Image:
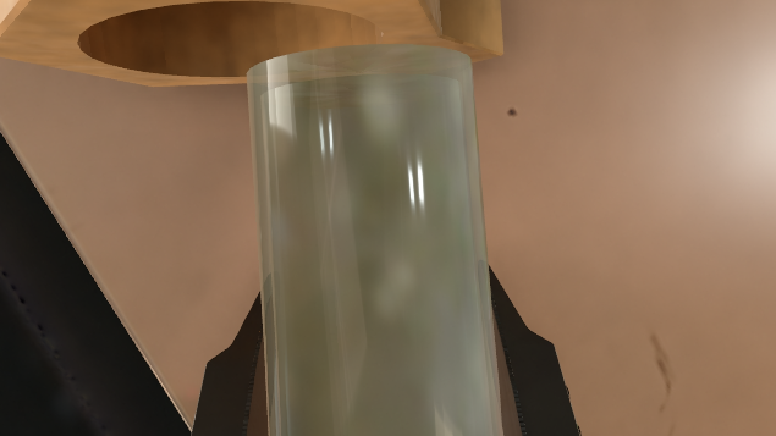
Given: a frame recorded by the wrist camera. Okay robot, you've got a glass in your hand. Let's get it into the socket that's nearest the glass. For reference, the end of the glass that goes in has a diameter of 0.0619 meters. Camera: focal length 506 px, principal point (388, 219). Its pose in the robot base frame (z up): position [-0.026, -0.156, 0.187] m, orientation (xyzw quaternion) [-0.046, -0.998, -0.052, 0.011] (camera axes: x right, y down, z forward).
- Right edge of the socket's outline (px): (382, 40)
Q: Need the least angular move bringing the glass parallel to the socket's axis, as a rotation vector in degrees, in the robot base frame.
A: [-1, 0, 1]
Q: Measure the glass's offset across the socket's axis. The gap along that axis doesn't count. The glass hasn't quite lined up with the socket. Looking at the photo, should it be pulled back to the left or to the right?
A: It should be pulled back to the left.
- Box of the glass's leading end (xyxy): [247, 44, 471, 91]
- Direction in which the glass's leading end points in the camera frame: [-0.07, -0.99, -0.09]
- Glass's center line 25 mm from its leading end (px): (367, 165)
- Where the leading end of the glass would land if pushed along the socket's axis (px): (359, 60)
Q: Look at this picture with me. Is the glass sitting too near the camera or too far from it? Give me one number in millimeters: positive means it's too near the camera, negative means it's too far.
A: -19.6 mm
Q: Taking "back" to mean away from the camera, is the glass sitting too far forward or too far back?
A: too far back
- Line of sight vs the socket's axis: 76 degrees
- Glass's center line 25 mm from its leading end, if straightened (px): (369, 165)
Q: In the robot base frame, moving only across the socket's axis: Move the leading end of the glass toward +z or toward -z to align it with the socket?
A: +z
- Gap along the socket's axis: 3.3 mm
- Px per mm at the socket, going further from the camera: 1.3
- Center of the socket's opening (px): (242, 49)
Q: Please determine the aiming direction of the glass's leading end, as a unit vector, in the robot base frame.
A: [-0.02, -1.00, -0.01]
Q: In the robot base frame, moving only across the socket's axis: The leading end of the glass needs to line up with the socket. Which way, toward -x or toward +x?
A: +x
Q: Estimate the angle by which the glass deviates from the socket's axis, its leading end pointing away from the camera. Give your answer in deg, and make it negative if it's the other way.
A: 0
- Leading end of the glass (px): (360, 72)
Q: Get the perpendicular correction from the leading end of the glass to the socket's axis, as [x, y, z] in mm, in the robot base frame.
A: [25.8, 0.0, 22.6]
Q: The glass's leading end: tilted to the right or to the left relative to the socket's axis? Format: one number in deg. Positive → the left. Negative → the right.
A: -1
